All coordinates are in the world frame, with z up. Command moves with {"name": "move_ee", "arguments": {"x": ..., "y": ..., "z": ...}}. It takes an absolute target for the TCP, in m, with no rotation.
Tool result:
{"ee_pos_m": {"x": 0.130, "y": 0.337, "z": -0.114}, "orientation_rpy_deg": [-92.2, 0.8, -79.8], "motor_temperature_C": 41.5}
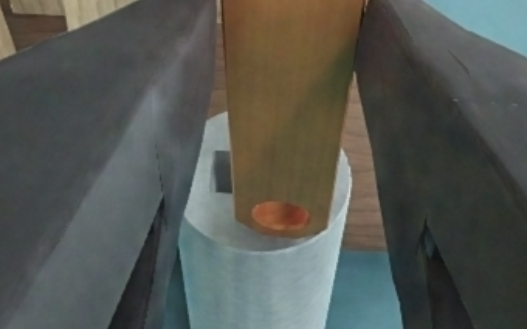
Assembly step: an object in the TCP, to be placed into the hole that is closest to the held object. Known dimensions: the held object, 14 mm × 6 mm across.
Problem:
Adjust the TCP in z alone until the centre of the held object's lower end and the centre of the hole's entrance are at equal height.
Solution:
{"name": "move_ee", "arguments": {"x": 0.130, "y": 0.337, "z": -0.114}}

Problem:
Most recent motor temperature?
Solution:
41.5 C
